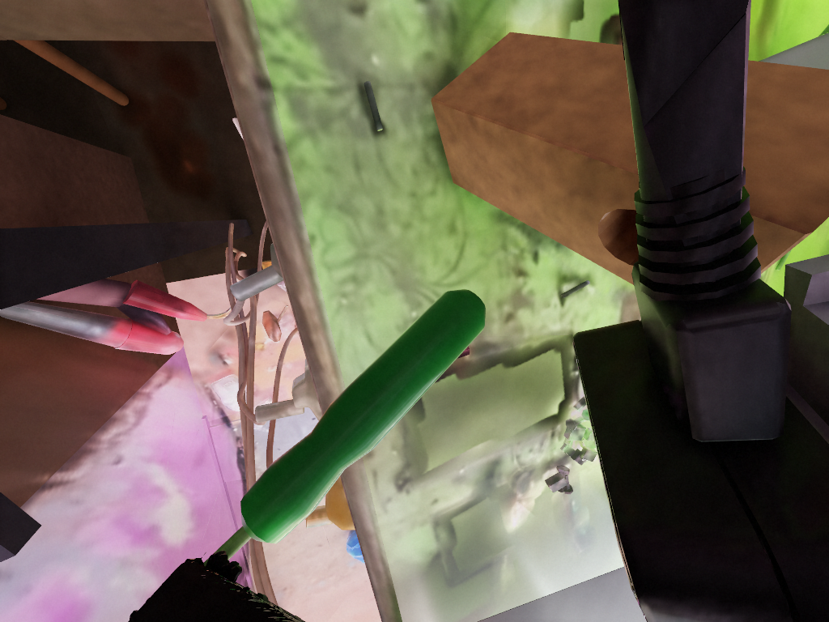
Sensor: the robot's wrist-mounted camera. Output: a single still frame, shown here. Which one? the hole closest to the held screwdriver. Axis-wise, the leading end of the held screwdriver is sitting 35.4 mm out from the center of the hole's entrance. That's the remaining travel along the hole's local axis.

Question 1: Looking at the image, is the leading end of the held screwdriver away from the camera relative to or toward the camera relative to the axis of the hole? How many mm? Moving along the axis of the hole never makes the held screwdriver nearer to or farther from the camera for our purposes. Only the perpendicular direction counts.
19.1 mm away
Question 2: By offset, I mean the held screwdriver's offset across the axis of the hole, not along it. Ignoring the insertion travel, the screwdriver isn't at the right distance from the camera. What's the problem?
It's too far from the camera.
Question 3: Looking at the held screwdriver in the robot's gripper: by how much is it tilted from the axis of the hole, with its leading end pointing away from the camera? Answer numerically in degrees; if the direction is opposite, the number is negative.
12.9
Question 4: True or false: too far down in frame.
False
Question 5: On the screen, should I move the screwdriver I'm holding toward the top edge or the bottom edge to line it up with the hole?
bottom
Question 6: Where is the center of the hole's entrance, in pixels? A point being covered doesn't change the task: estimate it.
(631, 239)
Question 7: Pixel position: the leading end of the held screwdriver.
(473, 301)
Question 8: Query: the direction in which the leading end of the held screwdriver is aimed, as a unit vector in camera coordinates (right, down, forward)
[0.70, -0.66, 0.28]
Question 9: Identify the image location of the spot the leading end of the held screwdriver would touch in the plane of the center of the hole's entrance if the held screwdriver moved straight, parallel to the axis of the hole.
(552, 229)
